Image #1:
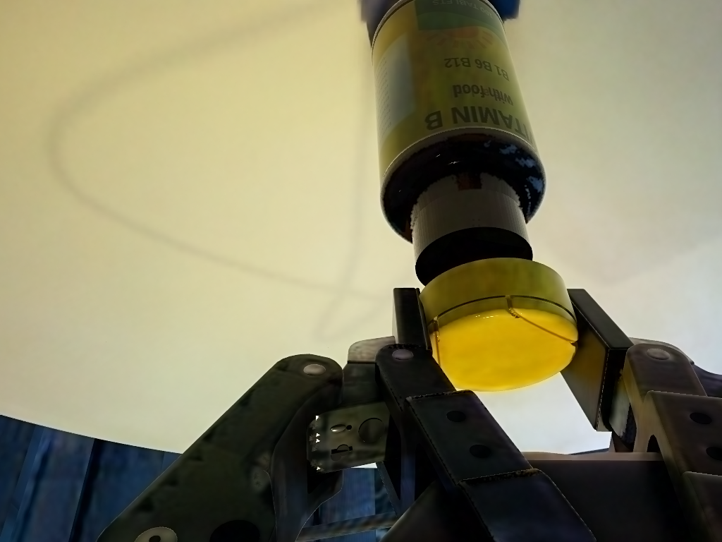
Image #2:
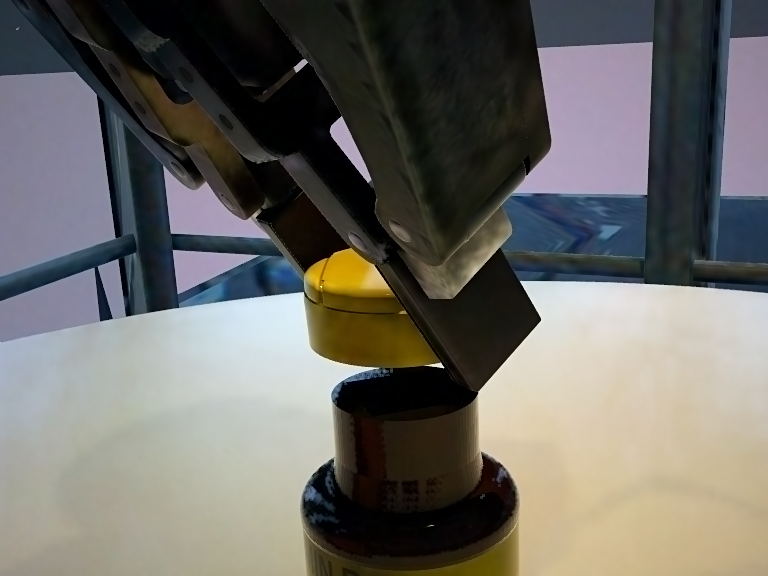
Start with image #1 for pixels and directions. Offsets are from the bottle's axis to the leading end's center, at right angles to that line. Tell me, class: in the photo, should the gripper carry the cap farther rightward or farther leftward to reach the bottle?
It should carry it farther leftward.
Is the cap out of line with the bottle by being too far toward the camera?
No
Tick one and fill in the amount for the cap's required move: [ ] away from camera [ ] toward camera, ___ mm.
Toward camera, 2.1 mm
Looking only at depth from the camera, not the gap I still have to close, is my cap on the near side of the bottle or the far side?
It's on the far side.
